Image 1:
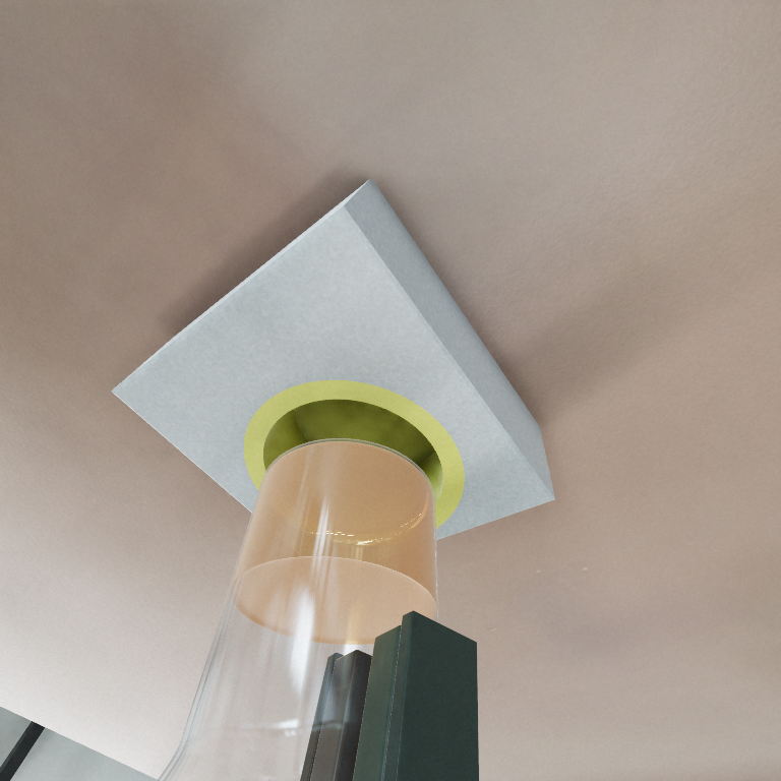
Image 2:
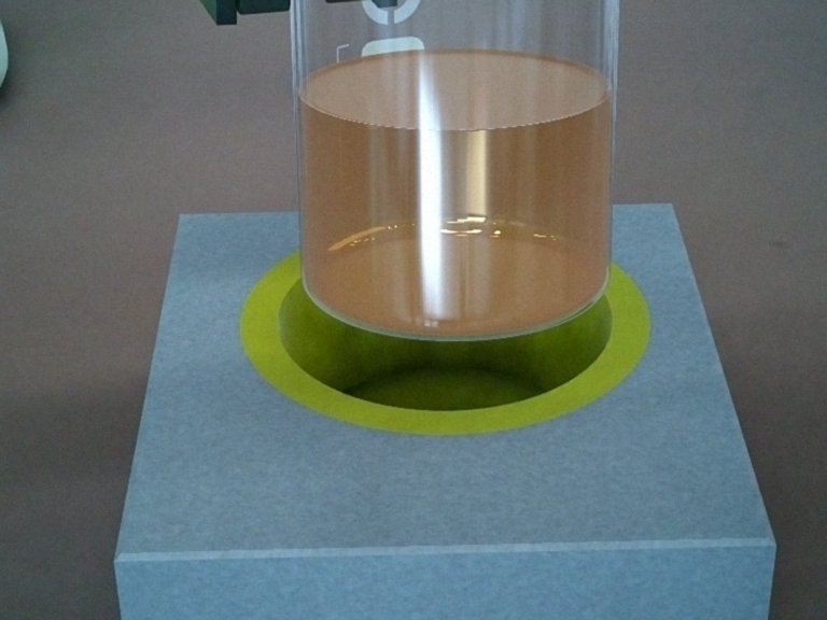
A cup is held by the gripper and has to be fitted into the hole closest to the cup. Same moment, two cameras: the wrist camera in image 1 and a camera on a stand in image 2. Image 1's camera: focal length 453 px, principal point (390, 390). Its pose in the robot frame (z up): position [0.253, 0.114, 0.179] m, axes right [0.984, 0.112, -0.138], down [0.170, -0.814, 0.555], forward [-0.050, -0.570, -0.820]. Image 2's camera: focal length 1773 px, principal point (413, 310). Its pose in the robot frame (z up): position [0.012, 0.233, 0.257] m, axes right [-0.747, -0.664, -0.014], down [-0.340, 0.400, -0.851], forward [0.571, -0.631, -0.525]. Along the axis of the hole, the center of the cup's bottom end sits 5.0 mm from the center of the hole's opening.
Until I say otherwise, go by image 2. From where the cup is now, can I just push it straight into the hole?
No. Swing the cup's back end 10° towards the camera, pivoting on its leading end. Shift the cup 3 mm left and 3 mm towards the camera. Then slide it straight in.
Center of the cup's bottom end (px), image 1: (349, 489)
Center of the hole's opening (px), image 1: (351, 473)
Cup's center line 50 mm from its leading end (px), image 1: (332, 617)
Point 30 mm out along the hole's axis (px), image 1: (334, 533)
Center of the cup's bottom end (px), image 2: (455, 288)
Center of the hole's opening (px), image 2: (444, 315)
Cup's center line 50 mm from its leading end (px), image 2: (454, 71)
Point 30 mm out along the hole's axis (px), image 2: (443, 197)
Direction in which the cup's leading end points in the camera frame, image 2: [0.01, 0.93, 0.37]
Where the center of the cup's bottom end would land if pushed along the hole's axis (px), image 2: (455, 307)
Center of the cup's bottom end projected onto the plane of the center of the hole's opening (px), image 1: (351, 481)
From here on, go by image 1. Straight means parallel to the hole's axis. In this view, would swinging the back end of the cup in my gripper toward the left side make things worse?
No
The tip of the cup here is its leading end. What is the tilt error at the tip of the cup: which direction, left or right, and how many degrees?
Left, 7°
